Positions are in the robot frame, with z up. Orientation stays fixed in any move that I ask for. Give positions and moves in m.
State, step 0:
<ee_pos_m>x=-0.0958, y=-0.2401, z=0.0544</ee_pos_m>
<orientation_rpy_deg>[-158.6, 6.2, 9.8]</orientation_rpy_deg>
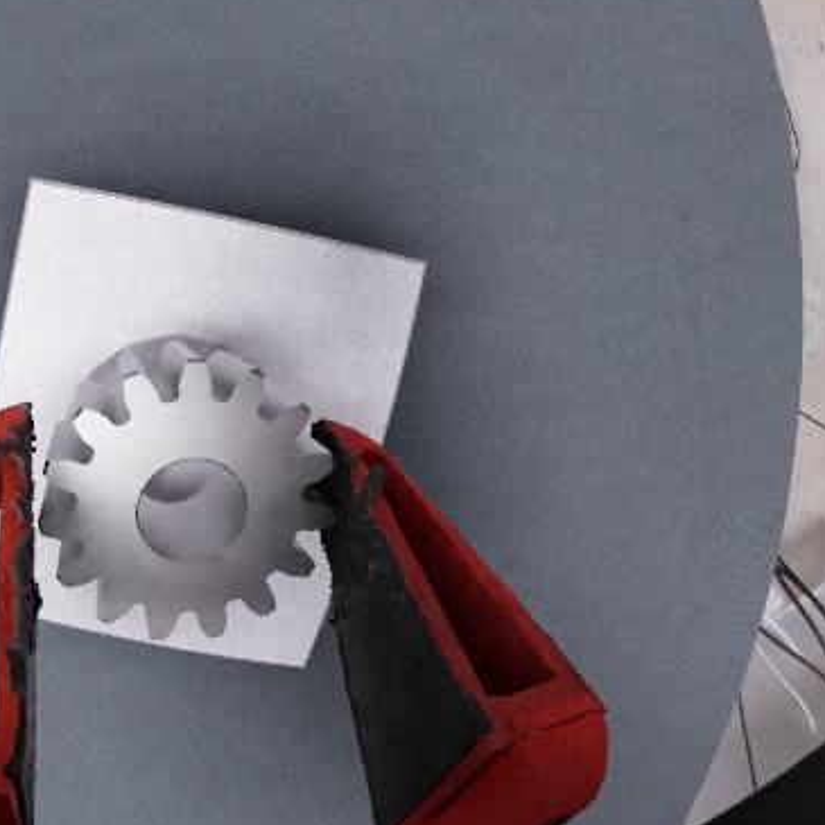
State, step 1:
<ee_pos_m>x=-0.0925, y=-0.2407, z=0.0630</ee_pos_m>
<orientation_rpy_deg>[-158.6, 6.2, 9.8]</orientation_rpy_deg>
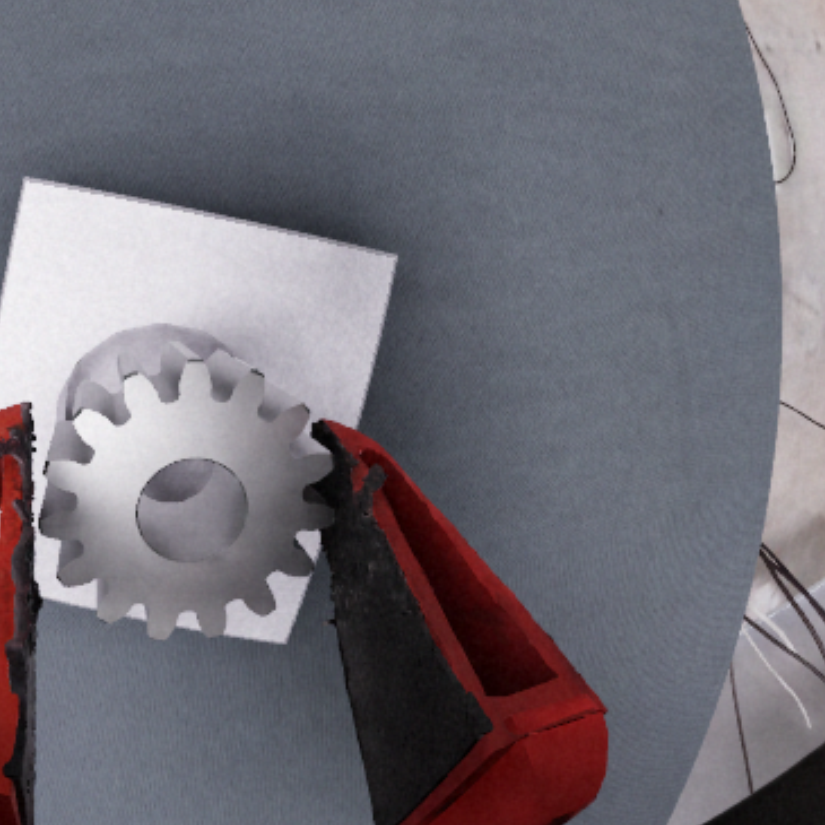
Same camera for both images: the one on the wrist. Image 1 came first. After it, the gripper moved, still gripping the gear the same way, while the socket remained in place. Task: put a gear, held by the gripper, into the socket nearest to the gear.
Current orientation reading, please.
[-158.6, 6.2, 9.8]
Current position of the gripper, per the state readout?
x=-0.0925, y=-0.2407, z=0.0630
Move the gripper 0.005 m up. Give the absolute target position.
x=-0.0925, y=-0.2407, z=0.0680
